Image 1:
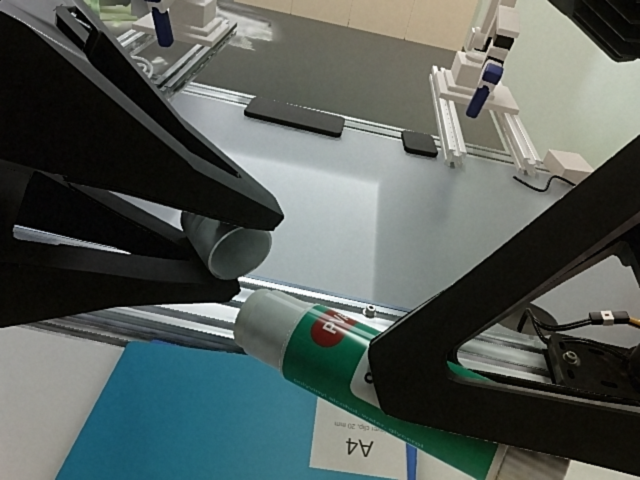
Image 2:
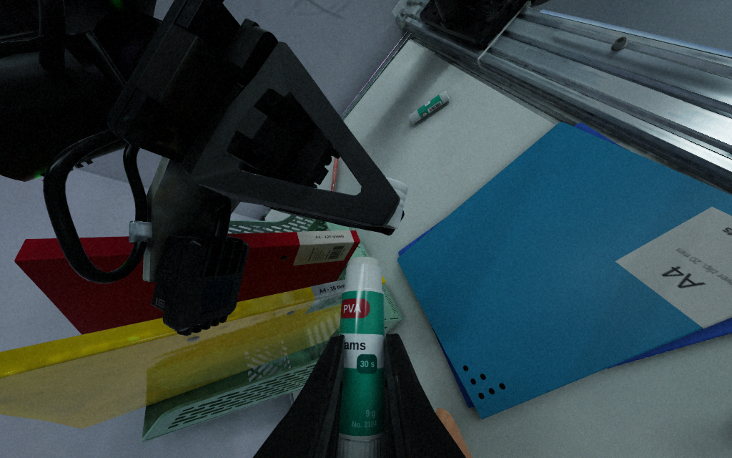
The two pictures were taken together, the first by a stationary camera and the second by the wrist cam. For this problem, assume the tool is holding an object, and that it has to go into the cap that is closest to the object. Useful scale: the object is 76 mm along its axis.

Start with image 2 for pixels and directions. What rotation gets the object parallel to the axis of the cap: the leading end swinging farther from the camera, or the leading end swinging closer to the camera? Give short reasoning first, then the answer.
If it were straight, the object would be seen about 95° from end-on
It's seen about 72° from end-on
Its tail end leans 95 - 72 = 23° closer to the camera, so its leading end points farther from the camera
So: Closer
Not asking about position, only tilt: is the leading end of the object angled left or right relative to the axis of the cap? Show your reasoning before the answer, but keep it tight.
Leading end at (364, 261)
50 mm back along its center line: (360, 382)
If it were straight, that would be at (339, 362)
The difference has a component of 23.6 px right
At about 2.28 px/mm, that's 23.6 / 2.28 = 10.4 mm
Its tail end leans asin(10.4 / 50) = 12° that way, so its leading end points left
So: Left
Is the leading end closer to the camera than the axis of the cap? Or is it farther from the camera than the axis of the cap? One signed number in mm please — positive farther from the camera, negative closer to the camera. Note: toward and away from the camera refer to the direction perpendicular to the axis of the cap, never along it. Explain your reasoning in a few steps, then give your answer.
Image 2: leading end at (364, 261), cap at (377, 224)
Image 1: leading end at (251, 316), cap at (241, 252)
Let g be the gap along the axis, d the offset away from image 2's camera, and s the offset to the right in image 2
s ≈ -2.1 mm
In image 2 it looks 19.5 mm out along the axis: 1.0 g + 0.08 d = 19.5
In image 1 it looks -7.2 mm across the axis (right is positive): -0.95 d + 0.31 s = -7.2
Solving: g = 18.9 mm, d = 6.9 mm
So: +6.9
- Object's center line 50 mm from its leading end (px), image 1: (438, 406)
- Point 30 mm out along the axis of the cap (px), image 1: (296, 329)
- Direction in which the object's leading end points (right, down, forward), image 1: [-0.85, -0.33, 0.41]
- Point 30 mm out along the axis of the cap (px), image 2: (362, 287)
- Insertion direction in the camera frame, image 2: [0.24, -0.97, 0.05]
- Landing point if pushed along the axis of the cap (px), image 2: (373, 224)
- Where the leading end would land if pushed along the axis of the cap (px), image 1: (219, 268)
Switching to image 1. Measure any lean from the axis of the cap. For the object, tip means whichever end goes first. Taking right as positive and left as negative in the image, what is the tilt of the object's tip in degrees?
-26°
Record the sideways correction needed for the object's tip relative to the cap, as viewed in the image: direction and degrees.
Right, 26°
